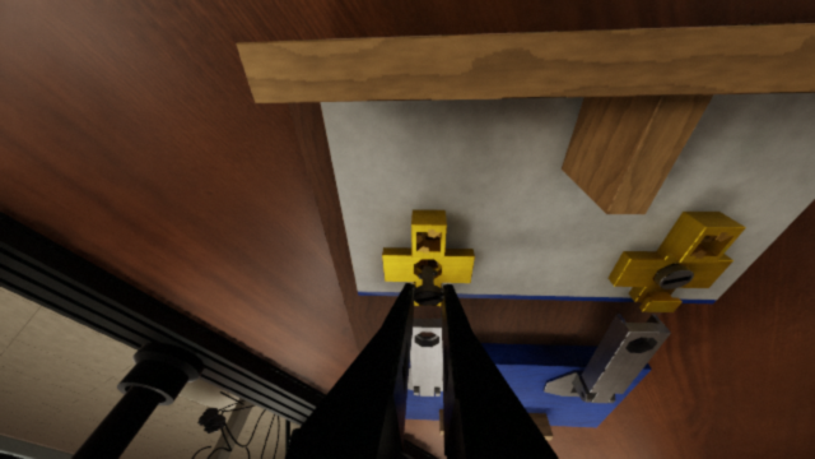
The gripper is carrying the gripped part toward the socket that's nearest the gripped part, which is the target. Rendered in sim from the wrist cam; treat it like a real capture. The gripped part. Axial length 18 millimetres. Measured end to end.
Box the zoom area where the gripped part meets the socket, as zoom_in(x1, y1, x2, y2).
zoom_in(370, 230, 500, 360)
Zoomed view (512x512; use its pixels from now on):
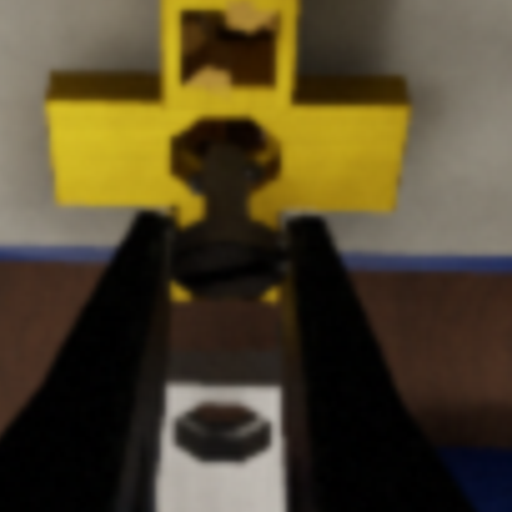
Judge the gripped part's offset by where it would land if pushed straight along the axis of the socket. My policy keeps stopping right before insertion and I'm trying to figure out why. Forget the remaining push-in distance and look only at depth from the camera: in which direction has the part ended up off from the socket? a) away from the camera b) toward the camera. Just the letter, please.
b
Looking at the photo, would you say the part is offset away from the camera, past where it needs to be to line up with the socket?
No
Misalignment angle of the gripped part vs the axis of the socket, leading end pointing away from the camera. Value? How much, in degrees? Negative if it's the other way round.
-12
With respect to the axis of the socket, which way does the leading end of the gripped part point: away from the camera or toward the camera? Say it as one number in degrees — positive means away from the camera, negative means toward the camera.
-12
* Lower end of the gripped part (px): (224, 150)
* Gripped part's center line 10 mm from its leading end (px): (226, 215)
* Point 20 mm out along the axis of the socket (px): (226, 274)
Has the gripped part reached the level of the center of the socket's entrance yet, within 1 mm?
Yes
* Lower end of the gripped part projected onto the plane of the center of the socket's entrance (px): (224, 148)
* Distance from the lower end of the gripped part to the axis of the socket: 1.9 mm
